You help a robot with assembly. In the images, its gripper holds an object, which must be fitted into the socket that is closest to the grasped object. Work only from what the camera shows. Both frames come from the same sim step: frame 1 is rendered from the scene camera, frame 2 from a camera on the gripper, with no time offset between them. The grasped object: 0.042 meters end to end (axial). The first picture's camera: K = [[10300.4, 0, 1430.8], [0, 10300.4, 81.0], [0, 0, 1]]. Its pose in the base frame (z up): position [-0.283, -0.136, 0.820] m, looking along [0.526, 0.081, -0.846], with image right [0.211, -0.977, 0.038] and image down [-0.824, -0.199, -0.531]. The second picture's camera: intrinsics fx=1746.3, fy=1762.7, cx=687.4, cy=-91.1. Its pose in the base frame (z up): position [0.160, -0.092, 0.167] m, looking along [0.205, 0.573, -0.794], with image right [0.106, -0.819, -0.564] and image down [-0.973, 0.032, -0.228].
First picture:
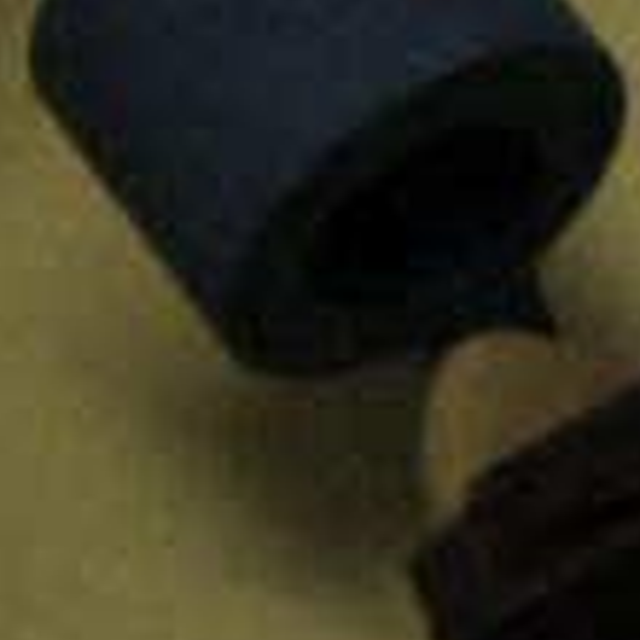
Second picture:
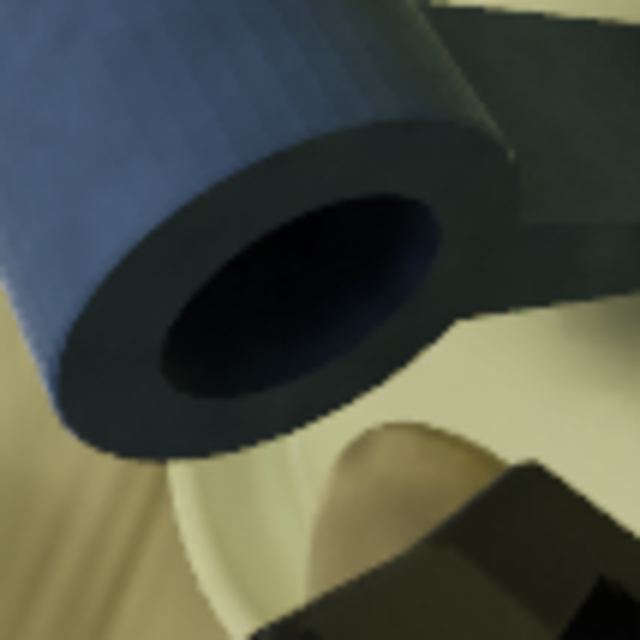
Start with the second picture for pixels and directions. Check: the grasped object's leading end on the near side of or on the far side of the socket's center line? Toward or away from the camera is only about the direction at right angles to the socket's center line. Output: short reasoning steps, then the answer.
The second picture: leading end at (365, 434), socket at (304, 297)
The first picture: leading end at (466, 344), socket at (427, 213)
Let g be the gap along the axis, d the offset away from the second picture's camera, and s the offset to the right in the second picture
s ≈ -0.9 mm
In the second picture it looks 11.9 mm out along the axis: 0.86 g + 0.51 d = 11.9
In the first picture it looks -4.1 mm across the axis (right is positive): -0.8 d + 0.6 s = -4.1
Solving: g = 11.2 mm, d = 4.4 mm
Final answer: Far side
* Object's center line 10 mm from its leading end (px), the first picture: (523, 434)
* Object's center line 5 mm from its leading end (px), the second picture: (392, 488)
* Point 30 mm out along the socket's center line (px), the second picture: (473, 611)
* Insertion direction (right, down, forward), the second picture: [-0.53, -0.63, 0.56]
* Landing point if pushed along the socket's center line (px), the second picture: (308, 327)
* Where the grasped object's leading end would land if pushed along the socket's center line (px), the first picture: (396, 250)
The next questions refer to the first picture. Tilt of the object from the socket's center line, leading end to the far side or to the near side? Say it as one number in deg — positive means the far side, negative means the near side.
-1
